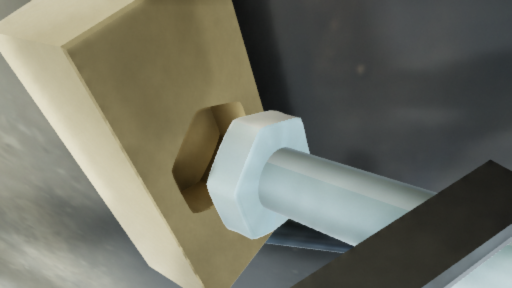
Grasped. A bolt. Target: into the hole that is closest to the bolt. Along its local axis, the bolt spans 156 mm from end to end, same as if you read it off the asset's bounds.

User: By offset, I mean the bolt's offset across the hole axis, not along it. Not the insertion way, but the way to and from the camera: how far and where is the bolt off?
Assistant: 16 mm too close to the camera

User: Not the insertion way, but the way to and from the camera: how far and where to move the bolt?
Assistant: 16 mm farther from the camera
